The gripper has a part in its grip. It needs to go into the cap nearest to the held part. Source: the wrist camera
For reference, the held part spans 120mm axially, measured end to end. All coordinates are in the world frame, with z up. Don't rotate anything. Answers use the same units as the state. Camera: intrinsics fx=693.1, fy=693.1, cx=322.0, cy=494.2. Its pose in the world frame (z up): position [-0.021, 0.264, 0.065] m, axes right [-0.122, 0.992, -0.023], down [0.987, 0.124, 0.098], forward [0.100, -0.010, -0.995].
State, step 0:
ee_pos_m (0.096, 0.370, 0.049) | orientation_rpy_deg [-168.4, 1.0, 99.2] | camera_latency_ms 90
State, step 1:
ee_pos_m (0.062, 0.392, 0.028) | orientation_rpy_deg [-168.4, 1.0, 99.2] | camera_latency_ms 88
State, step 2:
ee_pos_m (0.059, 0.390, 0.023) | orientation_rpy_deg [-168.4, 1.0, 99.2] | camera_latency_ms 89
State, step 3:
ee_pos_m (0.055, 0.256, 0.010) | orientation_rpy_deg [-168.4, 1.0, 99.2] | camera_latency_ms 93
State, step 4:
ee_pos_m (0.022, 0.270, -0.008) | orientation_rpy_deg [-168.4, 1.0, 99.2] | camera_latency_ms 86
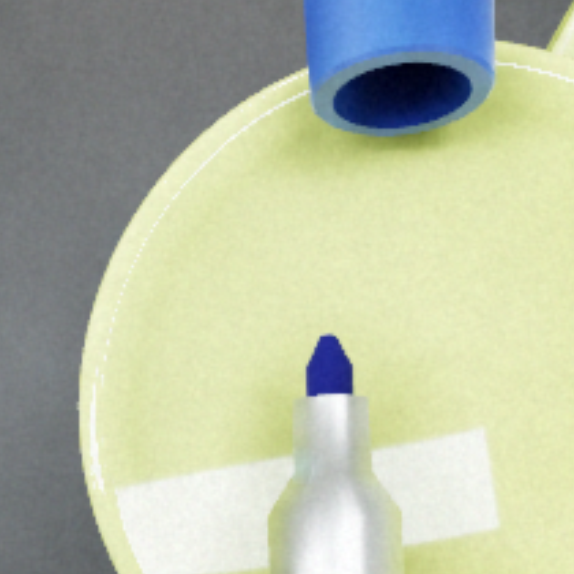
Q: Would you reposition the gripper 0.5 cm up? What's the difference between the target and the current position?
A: (0.000, 0.000, 0.005)

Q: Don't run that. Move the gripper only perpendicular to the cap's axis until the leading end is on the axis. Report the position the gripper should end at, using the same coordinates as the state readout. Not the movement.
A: (0.021, 0.278, -0.010)

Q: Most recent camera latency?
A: 86 ms

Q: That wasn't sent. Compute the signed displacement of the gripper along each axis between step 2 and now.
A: (-0.037, -0.120, -0.031)
